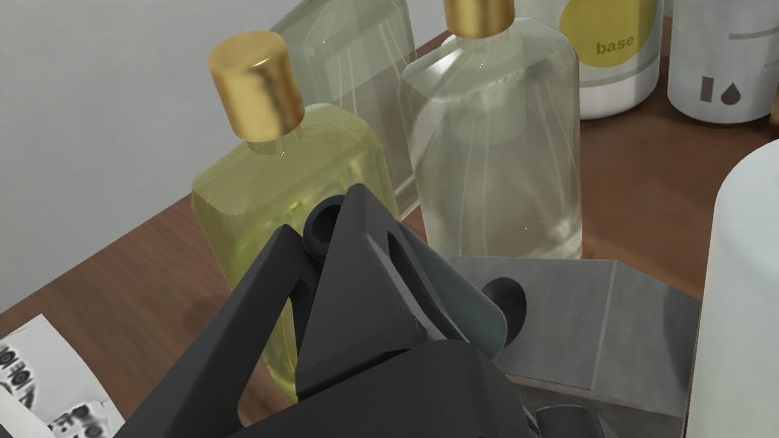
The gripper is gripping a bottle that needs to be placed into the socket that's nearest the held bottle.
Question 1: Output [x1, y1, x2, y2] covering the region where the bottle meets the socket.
[380, 218, 600, 438]
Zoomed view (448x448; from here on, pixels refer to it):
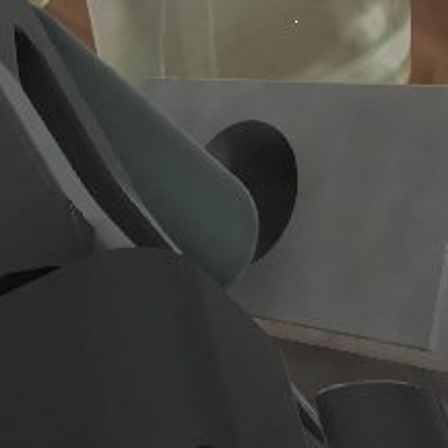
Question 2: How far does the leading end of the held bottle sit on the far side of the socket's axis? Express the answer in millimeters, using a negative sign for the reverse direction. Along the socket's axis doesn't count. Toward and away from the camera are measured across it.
-7
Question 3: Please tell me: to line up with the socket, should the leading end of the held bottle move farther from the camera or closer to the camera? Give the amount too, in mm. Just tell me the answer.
farther, 7 mm
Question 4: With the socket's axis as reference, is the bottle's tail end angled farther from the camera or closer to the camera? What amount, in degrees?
closer, 15 degrees
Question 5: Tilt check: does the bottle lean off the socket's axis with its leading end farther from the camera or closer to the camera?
farther
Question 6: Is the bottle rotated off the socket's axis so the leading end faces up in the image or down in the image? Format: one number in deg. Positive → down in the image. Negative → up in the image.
11
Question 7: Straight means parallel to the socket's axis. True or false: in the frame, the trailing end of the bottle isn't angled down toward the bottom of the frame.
True
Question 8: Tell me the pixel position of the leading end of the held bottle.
(193, 239)
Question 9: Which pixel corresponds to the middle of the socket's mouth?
(238, 194)
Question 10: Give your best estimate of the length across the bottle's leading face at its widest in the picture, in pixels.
149 px
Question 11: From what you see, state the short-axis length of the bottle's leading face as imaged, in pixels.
127 px
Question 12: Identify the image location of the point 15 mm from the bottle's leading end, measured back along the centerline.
(149, 206)
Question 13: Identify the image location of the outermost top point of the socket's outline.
(262, 121)
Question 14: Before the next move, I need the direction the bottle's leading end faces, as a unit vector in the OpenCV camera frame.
[0.52, 0.45, 0.73]
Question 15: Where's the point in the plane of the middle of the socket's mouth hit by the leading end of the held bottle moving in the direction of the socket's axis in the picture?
(249, 258)
